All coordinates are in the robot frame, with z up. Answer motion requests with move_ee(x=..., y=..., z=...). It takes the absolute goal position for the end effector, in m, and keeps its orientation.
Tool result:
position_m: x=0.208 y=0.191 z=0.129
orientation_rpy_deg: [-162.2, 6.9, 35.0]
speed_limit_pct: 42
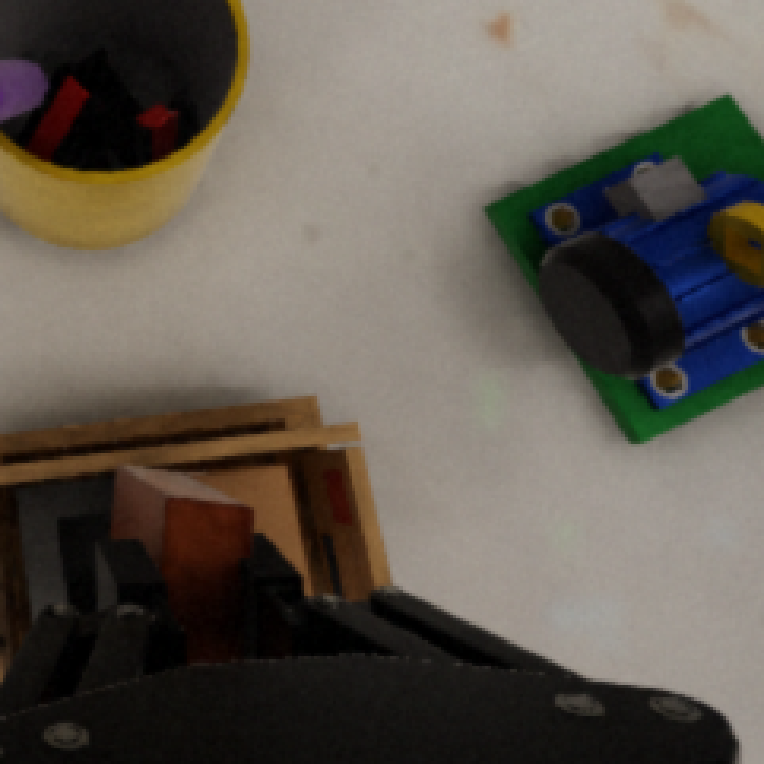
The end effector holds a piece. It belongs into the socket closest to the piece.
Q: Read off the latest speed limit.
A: 42%
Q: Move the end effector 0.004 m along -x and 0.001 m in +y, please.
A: move_ee(x=0.204, y=0.192, z=0.129)
